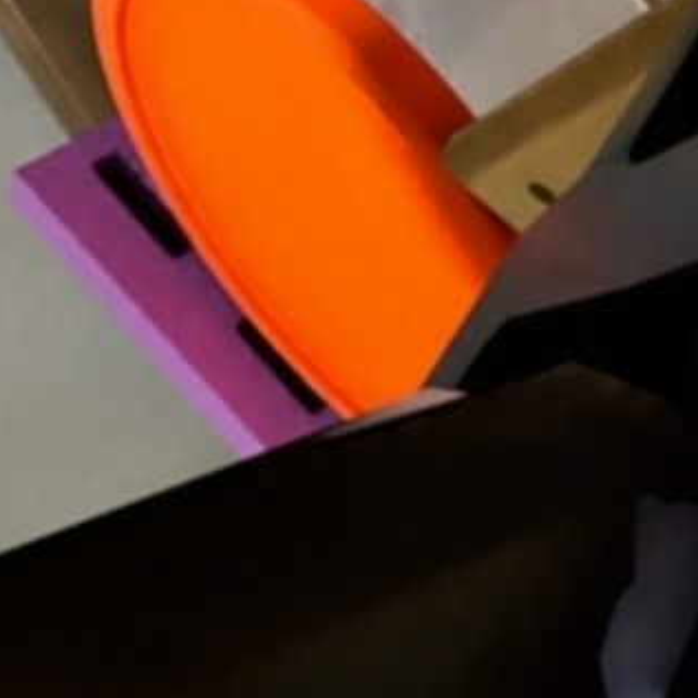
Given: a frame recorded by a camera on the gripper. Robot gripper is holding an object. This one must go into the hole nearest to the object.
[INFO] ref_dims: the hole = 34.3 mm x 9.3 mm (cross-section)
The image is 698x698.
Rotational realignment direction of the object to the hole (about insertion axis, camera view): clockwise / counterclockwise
clockwise

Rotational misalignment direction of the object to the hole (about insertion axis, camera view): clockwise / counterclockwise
counterclockwise

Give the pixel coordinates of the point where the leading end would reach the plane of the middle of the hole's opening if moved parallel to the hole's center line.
[287, 362]

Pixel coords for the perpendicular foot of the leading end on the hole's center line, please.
[508, 202]

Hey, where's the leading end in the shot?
[509, 204]

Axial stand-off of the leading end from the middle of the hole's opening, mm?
Hard to tell from nearly end-on: roughly 150 to 188 mm. A look from the side would help.

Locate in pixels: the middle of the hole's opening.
[286, 361]

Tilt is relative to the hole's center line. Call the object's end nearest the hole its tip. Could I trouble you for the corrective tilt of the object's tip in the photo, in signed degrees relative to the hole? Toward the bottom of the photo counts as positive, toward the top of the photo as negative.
+4°

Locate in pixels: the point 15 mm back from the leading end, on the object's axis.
[544, 186]

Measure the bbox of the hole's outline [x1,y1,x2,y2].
[231, 305, 340, 418]

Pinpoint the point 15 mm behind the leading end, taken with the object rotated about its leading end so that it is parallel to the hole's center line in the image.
[543, 180]
